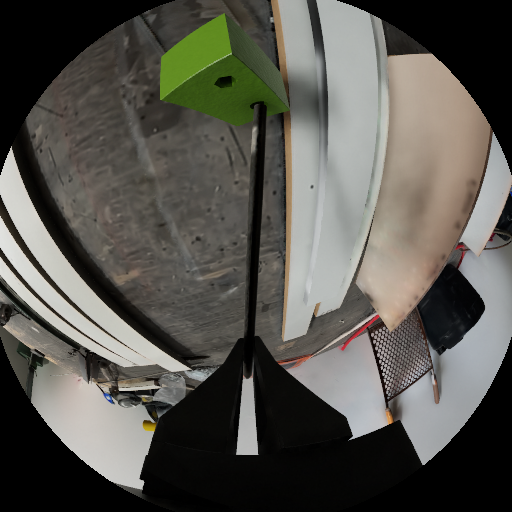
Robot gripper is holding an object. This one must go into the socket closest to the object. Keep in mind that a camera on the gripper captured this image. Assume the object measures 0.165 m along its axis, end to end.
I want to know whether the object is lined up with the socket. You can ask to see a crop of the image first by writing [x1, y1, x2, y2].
[210, 70, 310, 170]
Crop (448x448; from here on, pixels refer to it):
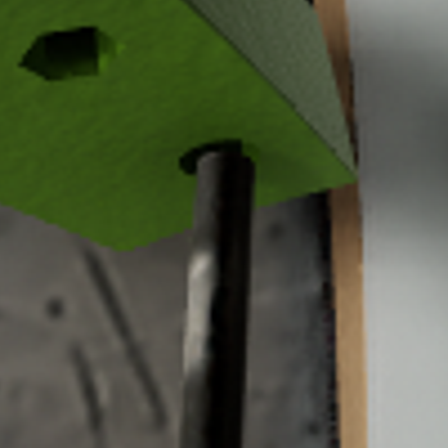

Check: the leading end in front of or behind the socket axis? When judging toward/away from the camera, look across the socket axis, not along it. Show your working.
Leading end at [225, 166], socket at [220, 159]
Gap along the axis ≈ 3.5 mm
Pushed straight in, it lands at [221, 143]
Its miss has a component of 15.5 px toward the viewer
Scale that way ≈ 3.65 px/mm
Offset = 15.5 / 3.65 = 4.2 mm
Answer: In front

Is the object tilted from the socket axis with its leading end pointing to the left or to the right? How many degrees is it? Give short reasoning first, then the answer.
Leading end at [225, 166]
30 mm back along its center line: [213, 383]
If it were straight, that would be at [265, 390]
The difference has a component of 48.8 px to the left
At about 9.02 px/mm, that's 48.8 / 9.02 = 5.4 mm
Its back end leans asin(5.4 / 30) = 10° that way, so its leading end points to the right
Answer: Right, 10 deg
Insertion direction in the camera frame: [-0.14, -0.95, -0.29]
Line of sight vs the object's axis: 55 deg
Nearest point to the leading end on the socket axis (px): [224, 181]
